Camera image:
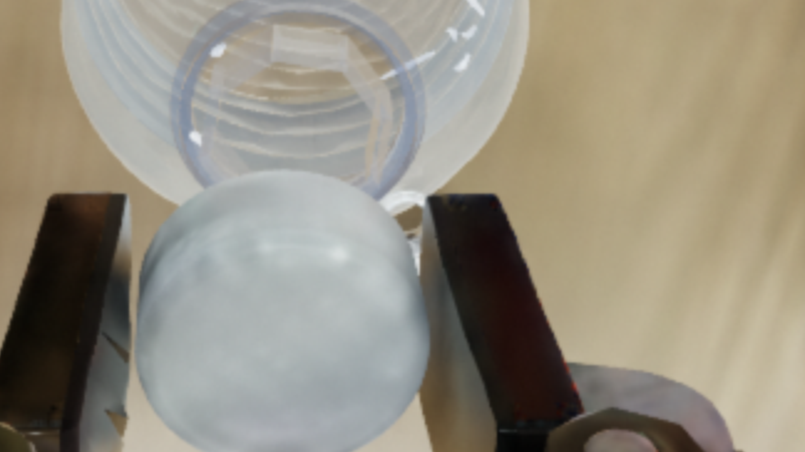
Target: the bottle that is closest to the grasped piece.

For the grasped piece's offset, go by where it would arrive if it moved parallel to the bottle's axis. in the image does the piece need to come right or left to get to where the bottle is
right

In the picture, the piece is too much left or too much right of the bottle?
Too much left

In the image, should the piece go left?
No

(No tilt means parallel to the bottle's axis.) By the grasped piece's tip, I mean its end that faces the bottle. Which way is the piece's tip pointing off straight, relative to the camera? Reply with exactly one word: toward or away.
toward

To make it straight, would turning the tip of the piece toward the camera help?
No

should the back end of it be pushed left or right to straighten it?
left

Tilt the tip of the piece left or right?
Right

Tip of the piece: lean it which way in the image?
Right

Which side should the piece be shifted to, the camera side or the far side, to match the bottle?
The camera side, 2.4 mm.

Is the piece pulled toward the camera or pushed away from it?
pushed
